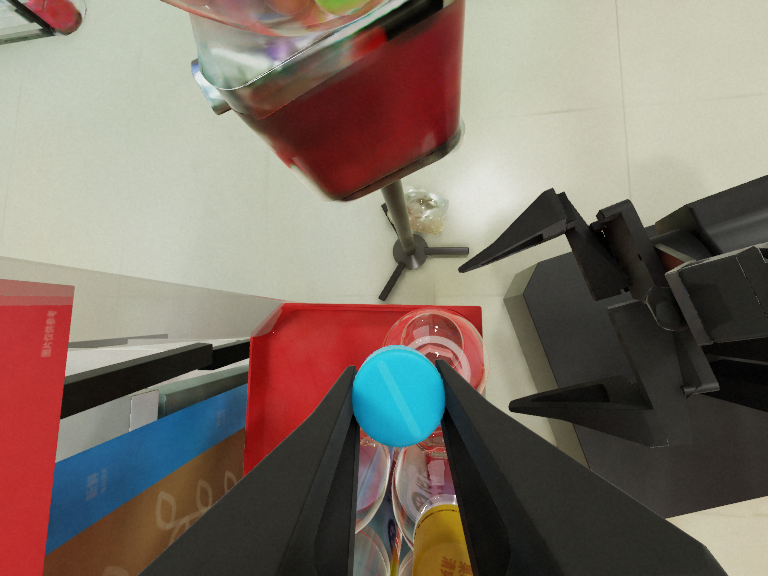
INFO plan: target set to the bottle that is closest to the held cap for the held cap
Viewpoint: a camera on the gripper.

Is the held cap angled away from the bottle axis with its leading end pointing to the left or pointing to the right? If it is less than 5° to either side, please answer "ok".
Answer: Left
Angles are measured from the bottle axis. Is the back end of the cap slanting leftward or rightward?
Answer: It slants rightward.
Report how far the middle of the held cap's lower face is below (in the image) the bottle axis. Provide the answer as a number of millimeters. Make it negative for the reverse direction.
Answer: 1.2
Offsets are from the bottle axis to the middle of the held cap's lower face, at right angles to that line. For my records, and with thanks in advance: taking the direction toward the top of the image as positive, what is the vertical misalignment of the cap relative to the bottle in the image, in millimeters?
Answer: -1.2 mm
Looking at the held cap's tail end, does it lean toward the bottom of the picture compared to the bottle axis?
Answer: No
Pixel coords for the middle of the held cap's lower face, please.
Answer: [396, 386]
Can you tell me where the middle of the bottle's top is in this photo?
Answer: [433, 380]
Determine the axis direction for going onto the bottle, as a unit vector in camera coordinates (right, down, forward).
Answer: [0.15, 0.10, 0.98]
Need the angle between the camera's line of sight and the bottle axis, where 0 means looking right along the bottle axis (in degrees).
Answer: 11
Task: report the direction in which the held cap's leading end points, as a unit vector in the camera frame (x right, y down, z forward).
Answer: [0.02, 0.14, 0.99]
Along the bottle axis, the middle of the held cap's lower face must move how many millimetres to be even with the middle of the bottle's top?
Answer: Can't tell exactly from nearly end-on: probably 0 to 13 mm. A side view would settle it.
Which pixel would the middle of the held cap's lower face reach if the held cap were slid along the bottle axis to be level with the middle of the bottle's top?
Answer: [398, 382]
